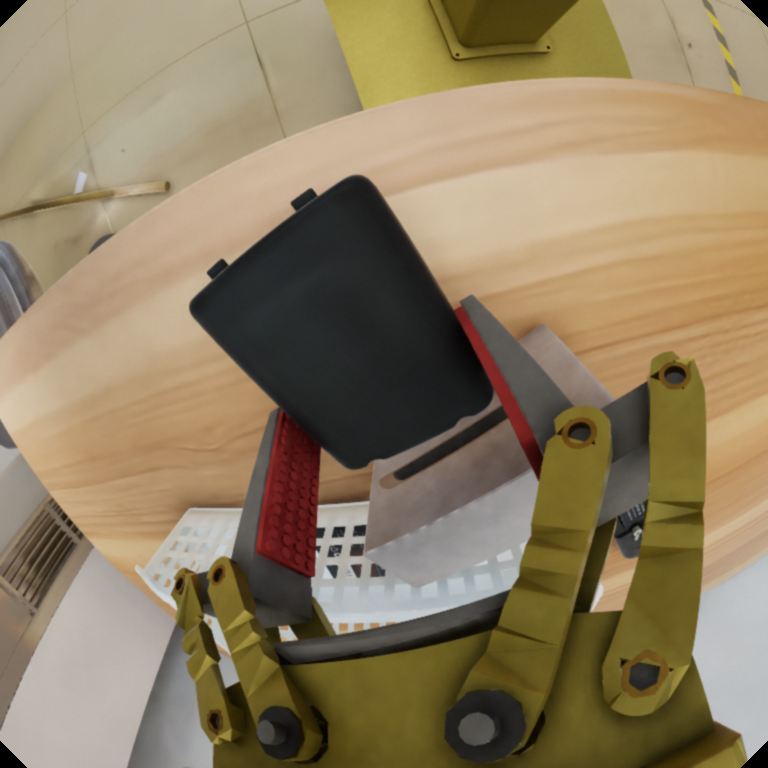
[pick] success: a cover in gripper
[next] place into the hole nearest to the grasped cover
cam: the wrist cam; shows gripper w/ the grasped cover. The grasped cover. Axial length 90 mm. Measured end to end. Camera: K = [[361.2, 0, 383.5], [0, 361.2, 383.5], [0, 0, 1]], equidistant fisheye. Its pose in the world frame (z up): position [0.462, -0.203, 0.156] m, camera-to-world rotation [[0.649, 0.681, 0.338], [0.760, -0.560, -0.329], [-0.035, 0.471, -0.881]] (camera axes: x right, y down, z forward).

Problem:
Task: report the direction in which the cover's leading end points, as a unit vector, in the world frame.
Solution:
[0.98, -0.14, -0.15]

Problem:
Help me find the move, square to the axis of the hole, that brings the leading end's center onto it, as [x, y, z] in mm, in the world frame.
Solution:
[0.0, 9.1, -6.8]

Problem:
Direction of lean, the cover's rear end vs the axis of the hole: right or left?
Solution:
right

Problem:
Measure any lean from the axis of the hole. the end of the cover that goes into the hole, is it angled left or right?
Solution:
left

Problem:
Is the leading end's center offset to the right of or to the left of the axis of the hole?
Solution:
left

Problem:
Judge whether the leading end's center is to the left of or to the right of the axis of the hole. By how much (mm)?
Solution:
left, 10.9 mm

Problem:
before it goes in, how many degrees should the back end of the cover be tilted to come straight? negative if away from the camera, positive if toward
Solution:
-11.1°

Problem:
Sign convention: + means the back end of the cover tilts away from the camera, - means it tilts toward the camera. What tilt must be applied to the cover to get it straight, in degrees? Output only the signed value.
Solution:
+11.1

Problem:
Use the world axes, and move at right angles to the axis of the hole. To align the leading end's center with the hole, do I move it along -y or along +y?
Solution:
+y

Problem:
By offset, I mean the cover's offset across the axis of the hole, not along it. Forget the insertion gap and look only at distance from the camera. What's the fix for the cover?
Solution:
Move it away from the camera.

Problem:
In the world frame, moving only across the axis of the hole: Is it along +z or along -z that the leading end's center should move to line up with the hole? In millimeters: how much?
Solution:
-z, 6.8 mm
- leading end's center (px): (420, 440)
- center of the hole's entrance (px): (459, 440)
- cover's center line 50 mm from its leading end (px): (338, 340)
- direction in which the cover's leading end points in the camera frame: [0.54, 0.67, 0.51]
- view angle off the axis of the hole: 55.5°
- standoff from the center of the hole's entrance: 14.3 mm
